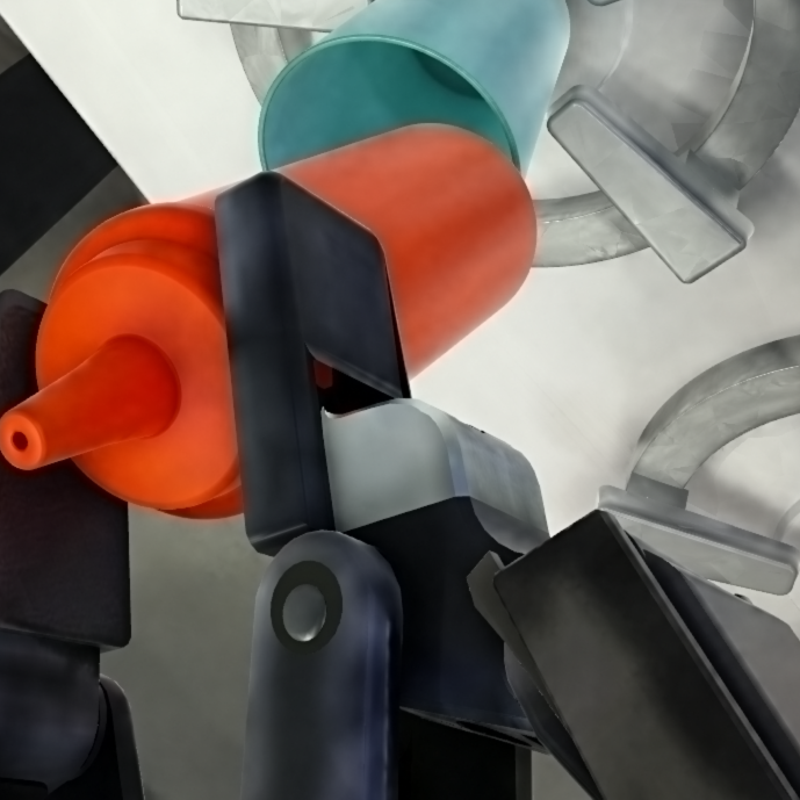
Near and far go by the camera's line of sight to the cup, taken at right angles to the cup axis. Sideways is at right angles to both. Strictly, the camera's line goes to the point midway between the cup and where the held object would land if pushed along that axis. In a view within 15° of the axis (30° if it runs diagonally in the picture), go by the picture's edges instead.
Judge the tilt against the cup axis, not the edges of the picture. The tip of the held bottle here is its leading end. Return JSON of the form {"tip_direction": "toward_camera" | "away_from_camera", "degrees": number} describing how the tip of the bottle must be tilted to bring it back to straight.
{"tip_direction": "toward_camera", "degrees": 15}

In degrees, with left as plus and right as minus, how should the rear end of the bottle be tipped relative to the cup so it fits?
-12°

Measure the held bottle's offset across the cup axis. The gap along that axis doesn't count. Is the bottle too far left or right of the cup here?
right

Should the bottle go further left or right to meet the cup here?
left
